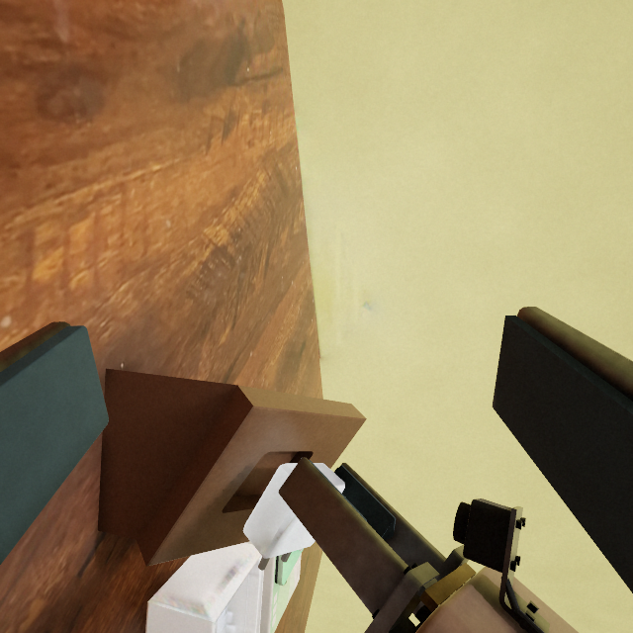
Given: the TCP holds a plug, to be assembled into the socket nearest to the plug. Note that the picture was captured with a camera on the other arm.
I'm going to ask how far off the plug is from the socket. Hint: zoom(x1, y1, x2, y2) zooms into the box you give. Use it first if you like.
zoom(170, 420, 330, 580)
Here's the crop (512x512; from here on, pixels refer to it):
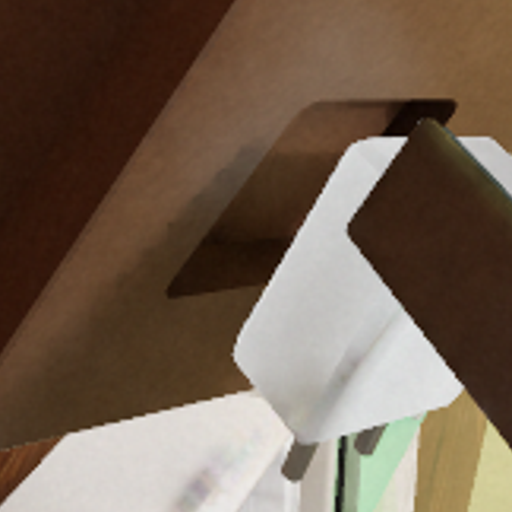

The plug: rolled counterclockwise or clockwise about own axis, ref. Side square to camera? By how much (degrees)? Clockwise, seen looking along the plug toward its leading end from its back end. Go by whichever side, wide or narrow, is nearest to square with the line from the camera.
counterclockwise, 27.4°

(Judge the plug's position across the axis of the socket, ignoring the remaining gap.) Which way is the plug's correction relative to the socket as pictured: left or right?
Left

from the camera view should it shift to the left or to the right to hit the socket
to the left

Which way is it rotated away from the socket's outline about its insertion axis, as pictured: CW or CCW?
CW

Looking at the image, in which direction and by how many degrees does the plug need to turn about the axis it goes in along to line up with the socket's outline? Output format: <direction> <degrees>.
counterclockwise 2.2

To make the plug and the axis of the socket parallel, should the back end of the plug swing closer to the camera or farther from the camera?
farther

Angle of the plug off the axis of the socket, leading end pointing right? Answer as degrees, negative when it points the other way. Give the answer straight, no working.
-8.2

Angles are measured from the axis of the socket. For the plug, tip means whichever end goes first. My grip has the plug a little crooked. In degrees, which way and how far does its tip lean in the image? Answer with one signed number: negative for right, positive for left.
8.2°

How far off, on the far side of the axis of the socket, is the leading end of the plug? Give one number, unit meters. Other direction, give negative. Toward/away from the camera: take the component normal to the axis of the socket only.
-0.0046
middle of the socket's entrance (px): (320, 194)
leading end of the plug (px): (365, 235)
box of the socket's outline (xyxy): [159, 99, 462, 300]
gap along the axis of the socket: 0.0143 m
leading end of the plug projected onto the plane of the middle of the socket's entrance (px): (324, 175)
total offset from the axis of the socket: 0.0053 m
